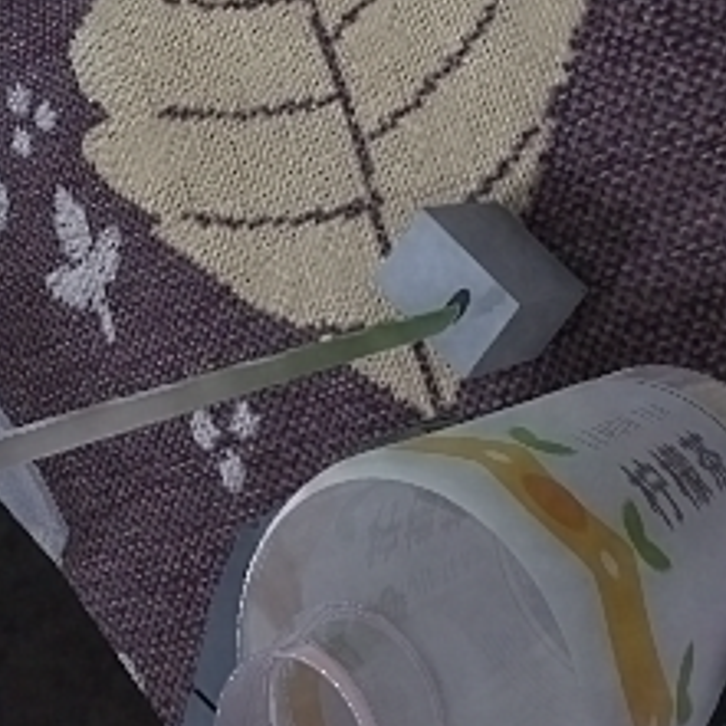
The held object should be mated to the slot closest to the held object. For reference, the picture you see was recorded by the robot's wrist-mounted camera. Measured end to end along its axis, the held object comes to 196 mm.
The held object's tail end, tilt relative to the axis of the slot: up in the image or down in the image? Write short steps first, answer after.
Leading end at [449, 319]
50 mm back along its center line: [321, 358]
If it were straight, that would be at [318, 348]
The difference has a component of 10.2 px down in the image
At about 5.55 px/mm, that's 10.2 / 5.55 = 1.8 mm
Its tail end leans asin(1.8 / 50) = 2° that way, so its leading end points up in the image
Answer: down
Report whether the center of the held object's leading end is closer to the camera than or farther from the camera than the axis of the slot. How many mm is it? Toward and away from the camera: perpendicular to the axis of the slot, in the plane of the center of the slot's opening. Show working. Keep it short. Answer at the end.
Leading end at [449, 319], slot at [455, 308]
Gap along the axis ≈ 9.3 mm
Pushed straight in, it lands at [469, 314]
Its miss has a component of 11.5 px closer to the camera
Scale that way ≈ 3.82 px/mm
Offset = 11.5 / 3.82 = 3.0 mm
Answer: 3.0 mm closer
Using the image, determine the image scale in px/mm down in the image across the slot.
4.5
